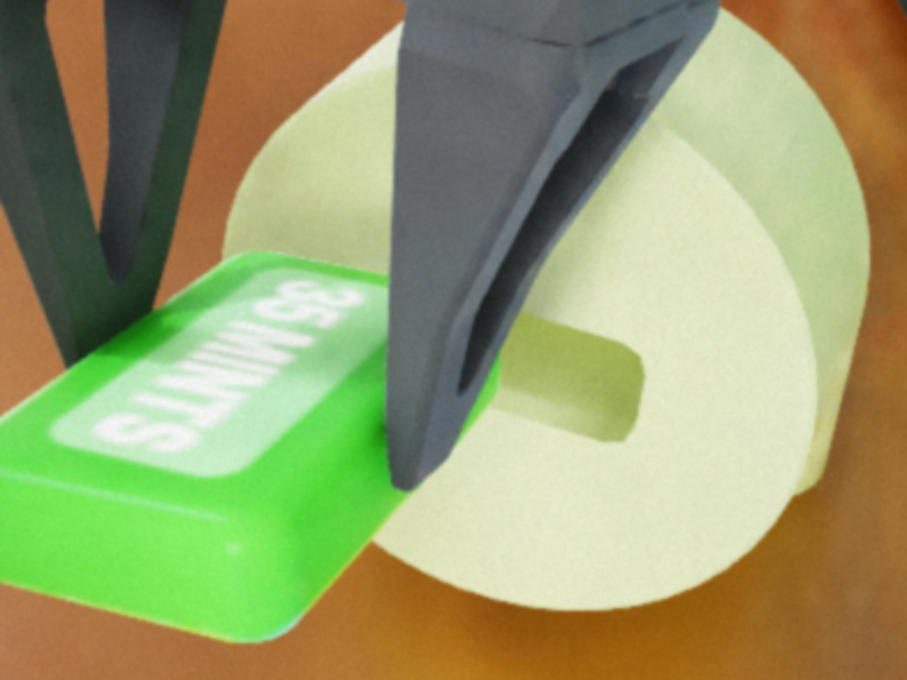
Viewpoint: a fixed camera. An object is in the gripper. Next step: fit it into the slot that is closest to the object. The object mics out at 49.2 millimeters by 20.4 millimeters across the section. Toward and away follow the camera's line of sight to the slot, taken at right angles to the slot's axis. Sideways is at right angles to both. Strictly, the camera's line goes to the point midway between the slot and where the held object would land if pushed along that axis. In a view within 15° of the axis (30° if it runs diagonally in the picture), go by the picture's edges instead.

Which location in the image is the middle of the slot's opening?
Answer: (507, 361)

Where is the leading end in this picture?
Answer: (377, 316)

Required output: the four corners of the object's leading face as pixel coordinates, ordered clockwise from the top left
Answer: (259, 244), (498, 292), (496, 388), (264, 338)

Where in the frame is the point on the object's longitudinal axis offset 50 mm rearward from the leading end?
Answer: (220, 453)

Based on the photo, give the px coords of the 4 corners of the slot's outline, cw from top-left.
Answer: (381, 270), (650, 350), (631, 450), (373, 371)

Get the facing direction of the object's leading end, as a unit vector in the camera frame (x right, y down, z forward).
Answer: [0.30, -0.46, 0.84]

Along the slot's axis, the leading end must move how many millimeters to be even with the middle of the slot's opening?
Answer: 24.0 mm

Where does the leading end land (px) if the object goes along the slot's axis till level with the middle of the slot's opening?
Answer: (432, 252)

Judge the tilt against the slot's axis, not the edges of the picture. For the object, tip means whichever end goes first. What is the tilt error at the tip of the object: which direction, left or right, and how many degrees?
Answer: Right, 5°

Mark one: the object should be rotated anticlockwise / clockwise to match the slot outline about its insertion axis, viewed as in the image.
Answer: clockwise

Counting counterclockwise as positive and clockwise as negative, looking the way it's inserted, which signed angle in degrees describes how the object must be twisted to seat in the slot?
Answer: -7°

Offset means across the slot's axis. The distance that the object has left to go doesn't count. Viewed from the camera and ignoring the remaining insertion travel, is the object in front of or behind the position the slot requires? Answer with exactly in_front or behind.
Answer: in_front

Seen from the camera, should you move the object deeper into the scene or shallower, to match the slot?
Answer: Deeper

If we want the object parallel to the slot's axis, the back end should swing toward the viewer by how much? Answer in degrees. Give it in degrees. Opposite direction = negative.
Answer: -3

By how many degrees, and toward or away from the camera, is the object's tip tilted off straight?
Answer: 3 degrees, away from the camera.

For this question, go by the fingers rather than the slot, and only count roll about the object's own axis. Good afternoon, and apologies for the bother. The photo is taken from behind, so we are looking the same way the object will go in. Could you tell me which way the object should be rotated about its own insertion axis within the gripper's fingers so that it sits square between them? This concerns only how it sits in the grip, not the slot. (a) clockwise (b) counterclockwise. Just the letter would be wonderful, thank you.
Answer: a

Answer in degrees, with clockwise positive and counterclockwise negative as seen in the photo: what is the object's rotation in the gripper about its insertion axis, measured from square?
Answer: -7°

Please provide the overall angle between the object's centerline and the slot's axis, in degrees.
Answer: 5°
